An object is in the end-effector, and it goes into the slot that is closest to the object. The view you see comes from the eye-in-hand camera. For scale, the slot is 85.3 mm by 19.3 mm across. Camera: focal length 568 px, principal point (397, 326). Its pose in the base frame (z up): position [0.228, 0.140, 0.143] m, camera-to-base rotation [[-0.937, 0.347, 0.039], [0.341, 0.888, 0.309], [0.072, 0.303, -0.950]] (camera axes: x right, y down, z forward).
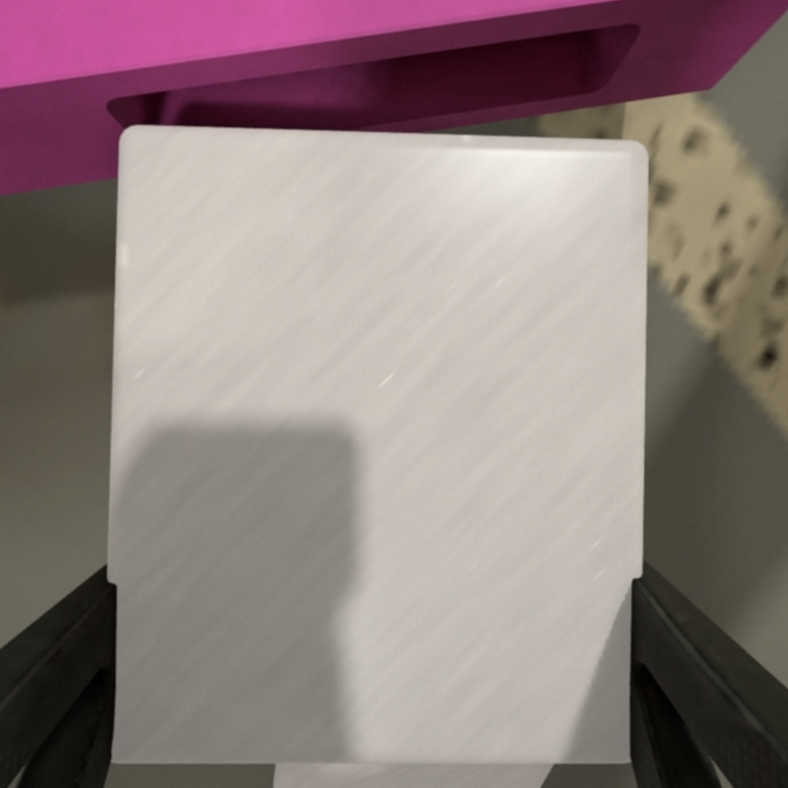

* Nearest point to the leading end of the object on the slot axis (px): (386, 141)
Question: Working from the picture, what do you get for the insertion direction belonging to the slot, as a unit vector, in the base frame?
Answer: [-0.18, -0.87, -0.46]
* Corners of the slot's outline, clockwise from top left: (97, 100), (648, 20), (603, 91), (151, 158)
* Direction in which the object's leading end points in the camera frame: [0.02, -1.00, 0.01]
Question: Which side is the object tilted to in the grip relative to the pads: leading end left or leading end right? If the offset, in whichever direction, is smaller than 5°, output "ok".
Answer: ok
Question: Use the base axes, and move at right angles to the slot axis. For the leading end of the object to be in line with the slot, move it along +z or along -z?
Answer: +z
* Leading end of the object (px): (387, 146)
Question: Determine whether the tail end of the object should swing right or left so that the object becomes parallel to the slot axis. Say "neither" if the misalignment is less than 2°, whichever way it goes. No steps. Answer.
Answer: Right
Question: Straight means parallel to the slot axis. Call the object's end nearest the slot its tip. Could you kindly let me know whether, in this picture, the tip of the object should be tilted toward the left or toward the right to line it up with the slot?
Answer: The tip should be tilted toward the left.
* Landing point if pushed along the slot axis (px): (379, 101)
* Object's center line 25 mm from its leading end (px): (384, 292)
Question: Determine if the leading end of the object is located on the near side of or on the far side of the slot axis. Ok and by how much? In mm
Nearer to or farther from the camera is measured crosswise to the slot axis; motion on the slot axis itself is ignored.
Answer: Far side, 1.7 mm
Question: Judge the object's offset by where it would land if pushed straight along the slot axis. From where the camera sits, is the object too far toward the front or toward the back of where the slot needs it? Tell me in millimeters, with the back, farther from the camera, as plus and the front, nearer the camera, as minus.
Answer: +1.7 mm
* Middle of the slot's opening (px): (378, 95)
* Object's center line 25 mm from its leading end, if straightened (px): (411, 287)
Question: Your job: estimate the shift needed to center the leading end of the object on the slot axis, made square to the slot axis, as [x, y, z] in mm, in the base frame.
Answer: [-0.1, -0.8, 1.5]
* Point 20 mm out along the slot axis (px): (397, 206)
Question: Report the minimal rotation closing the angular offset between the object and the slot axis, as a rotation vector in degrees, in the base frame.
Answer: [7, -6, 9]
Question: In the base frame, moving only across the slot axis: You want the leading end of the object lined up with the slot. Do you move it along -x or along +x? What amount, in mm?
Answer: -x, 0.1 mm
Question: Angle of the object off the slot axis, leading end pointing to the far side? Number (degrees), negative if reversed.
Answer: -8.0
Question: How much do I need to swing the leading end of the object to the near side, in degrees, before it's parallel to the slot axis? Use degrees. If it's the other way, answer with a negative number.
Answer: -8.0
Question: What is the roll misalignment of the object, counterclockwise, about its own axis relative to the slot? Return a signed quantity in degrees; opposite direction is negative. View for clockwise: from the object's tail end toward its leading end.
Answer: -0.7
